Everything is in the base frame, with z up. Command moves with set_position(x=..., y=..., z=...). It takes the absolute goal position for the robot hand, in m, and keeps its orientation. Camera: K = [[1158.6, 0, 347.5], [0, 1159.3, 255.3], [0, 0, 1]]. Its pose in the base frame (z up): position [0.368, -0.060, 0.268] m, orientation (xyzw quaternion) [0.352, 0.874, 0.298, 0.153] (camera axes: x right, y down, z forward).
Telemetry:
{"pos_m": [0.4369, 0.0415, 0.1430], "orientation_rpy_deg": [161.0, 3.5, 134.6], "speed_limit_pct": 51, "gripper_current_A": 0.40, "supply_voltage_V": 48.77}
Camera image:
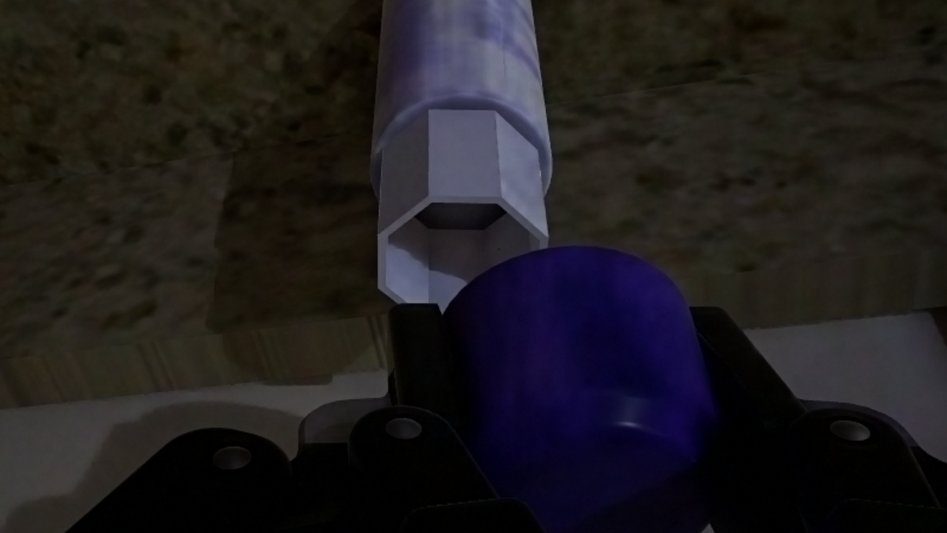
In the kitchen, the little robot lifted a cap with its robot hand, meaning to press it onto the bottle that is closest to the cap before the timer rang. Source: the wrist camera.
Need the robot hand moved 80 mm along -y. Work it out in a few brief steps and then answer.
Now at [0.4369, 0.0415, 0.1430]
Move by [0.0000, -0.0800, 0.0000]
x: 0.4369 + 0.0000 = 0.4369
y: 0.0415 - 0.0800 = -0.0385
z: 0.1430 + 0.0000 = 0.1430
Answer: set_position(x=0.4369, y=-0.0385, z=0.1430)
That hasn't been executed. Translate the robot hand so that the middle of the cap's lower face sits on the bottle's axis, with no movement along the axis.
set_position(x=0.4564, y=0.0437, z=0.1430)
